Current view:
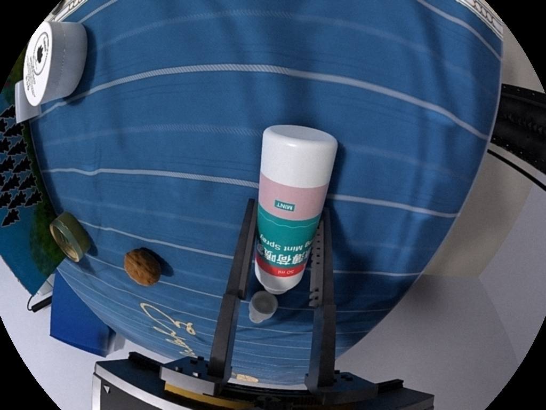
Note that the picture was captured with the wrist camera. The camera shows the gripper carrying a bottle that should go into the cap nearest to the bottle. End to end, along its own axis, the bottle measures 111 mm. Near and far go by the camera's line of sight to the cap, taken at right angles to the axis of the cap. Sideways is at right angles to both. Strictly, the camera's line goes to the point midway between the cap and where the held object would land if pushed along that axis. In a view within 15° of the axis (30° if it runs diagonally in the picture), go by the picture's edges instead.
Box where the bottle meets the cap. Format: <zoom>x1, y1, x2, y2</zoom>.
<zoom>240, 200, 380, 340</zoom>
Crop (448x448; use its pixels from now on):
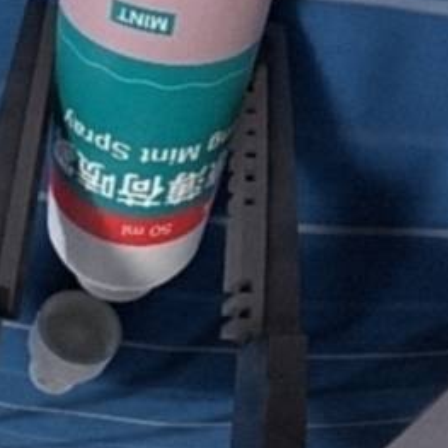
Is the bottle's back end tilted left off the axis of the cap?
yes
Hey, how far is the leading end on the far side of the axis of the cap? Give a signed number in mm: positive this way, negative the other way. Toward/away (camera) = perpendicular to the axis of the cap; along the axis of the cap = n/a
-1.6
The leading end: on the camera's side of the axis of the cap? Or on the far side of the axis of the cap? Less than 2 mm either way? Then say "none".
none
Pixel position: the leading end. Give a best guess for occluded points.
(116, 265)
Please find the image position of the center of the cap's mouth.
(80, 326)
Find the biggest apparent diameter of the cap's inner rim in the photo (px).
77
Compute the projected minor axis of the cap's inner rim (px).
63
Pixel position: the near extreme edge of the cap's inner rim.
(63, 355)
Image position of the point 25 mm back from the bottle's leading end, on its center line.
(128, 199)
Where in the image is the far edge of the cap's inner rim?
(96, 299)
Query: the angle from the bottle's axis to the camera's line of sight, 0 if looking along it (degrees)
35
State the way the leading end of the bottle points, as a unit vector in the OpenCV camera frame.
[-0.09, 0.83, 0.55]
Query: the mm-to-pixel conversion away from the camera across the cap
2.9
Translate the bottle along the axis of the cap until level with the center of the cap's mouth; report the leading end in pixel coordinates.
(78, 331)
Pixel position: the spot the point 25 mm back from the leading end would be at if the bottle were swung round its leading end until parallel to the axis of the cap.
(152, 202)
